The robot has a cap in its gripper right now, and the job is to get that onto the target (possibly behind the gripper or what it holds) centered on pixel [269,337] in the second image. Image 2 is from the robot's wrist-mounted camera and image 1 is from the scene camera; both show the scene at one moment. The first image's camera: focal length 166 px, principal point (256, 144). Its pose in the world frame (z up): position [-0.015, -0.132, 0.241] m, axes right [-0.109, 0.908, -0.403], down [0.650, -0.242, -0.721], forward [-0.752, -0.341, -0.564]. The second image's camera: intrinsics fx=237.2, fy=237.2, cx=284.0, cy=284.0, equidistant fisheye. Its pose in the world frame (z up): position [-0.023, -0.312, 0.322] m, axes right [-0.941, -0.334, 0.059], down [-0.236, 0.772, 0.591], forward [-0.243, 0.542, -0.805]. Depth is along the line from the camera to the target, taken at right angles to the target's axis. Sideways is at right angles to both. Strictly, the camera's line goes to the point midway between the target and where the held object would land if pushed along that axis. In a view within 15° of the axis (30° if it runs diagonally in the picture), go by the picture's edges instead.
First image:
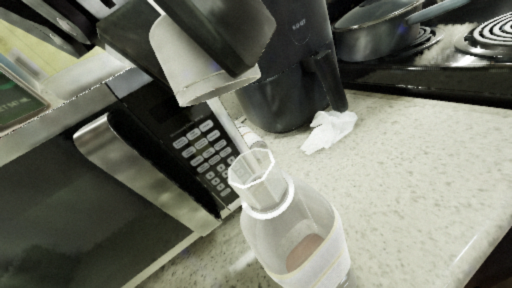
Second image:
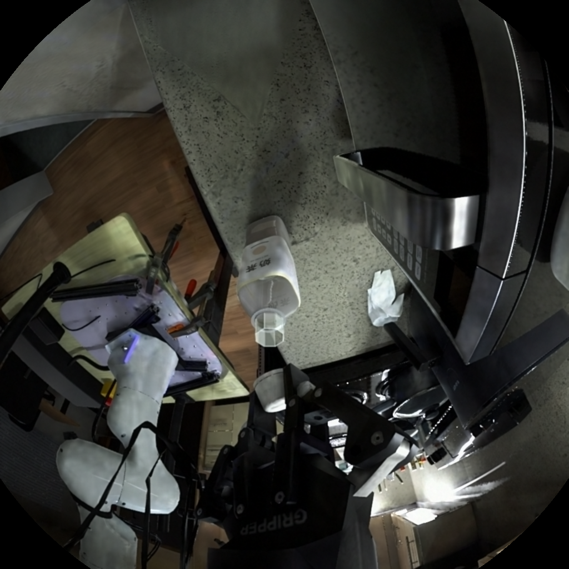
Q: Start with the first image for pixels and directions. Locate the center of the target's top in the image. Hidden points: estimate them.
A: (250, 165)
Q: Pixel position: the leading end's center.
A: (222, 92)
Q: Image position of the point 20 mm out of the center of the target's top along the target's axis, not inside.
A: (230, 135)
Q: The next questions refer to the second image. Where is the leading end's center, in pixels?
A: (272, 378)
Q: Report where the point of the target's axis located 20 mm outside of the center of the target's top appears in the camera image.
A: (270, 356)
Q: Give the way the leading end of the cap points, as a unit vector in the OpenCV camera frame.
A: [-0.40, -0.60, 0.69]
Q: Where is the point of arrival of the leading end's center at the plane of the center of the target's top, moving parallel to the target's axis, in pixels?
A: (271, 342)
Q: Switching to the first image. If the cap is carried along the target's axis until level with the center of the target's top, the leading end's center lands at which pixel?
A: (261, 159)
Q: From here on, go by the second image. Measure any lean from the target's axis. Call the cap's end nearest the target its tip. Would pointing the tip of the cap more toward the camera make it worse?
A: Yes
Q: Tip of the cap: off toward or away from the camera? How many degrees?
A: Toward, 4°
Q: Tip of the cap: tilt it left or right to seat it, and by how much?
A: Right by 20°
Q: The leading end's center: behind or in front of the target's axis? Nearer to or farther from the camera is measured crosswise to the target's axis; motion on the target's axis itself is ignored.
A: behind
